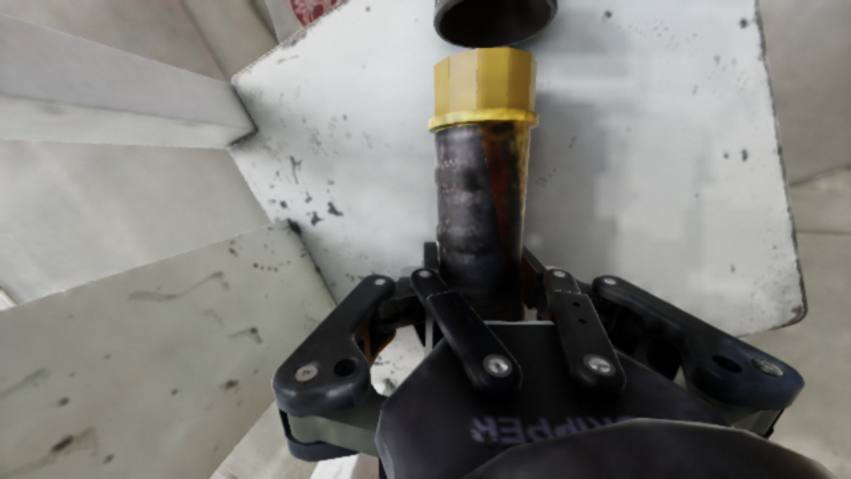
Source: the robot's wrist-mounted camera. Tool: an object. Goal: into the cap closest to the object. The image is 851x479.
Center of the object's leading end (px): [482, 68]
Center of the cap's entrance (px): [492, 24]
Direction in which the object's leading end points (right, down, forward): [-0.03, -0.97, -0.23]
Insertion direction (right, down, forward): [-0.01, -0.97, -0.23]
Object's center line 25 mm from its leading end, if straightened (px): [480, 127]
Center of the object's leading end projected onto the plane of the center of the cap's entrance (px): [484, 24]
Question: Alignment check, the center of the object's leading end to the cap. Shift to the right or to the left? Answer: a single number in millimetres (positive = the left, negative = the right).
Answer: -3.6
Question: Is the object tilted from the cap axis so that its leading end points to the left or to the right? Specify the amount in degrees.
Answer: 1° left
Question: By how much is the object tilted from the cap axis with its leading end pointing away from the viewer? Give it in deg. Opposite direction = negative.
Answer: 0
